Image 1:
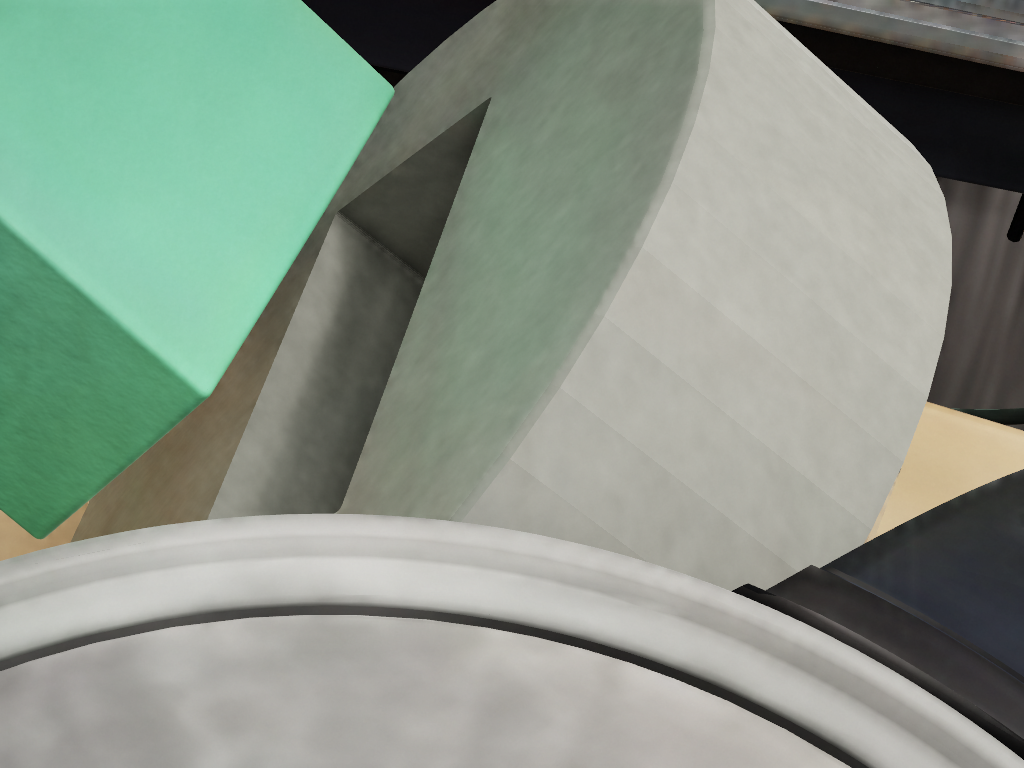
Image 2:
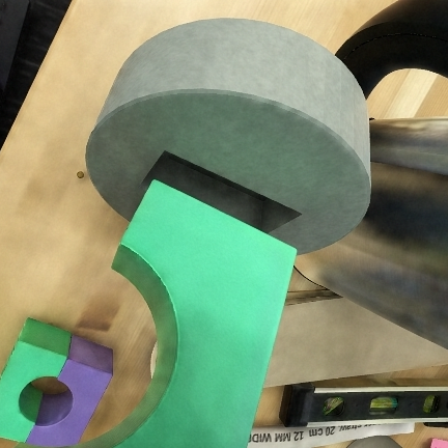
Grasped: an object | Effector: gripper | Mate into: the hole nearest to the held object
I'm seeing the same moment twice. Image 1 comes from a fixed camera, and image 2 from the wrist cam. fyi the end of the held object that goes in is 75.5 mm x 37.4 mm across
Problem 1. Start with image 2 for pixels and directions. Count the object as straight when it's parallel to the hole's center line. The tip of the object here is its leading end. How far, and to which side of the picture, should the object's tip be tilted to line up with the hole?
9° to the left
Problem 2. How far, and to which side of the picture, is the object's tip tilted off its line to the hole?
9° to the right
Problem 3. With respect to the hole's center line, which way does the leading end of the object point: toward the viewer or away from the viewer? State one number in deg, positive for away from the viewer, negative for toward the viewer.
+1
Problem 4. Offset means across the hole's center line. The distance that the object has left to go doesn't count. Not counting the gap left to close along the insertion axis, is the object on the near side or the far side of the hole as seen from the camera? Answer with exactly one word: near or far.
far
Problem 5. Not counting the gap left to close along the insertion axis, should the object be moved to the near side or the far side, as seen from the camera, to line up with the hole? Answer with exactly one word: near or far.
near
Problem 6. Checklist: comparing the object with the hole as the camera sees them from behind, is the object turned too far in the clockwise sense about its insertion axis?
No
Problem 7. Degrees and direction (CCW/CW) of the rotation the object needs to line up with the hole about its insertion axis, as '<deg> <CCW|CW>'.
8 CW
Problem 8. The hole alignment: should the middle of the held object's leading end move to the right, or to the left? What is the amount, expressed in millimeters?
left, 0.6 mm
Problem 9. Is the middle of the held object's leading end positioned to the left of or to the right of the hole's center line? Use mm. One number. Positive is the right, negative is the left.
+0.6
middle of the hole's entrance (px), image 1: (337, 342)
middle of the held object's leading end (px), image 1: (232, 304)
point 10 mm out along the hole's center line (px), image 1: (279, 299)
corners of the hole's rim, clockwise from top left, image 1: (336, 212), (494, 92), (340, 509), (167, 613)
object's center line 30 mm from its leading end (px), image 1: (58, 150)
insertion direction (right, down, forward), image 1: [0.74, 0.57, 0.37]
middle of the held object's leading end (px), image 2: (213, 228)
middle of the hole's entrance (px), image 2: (217, 200)
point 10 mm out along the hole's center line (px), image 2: (214, 216)
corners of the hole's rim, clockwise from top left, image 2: (163, 149), (302, 213), (258, 238), (138, 187)
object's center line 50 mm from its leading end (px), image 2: (177, 320)
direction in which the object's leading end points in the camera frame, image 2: [0.36, -0.81, 0.47]
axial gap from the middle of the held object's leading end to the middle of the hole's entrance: 14.4 mm
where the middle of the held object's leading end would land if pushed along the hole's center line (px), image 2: (218, 204)
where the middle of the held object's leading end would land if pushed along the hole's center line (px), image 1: (316, 365)
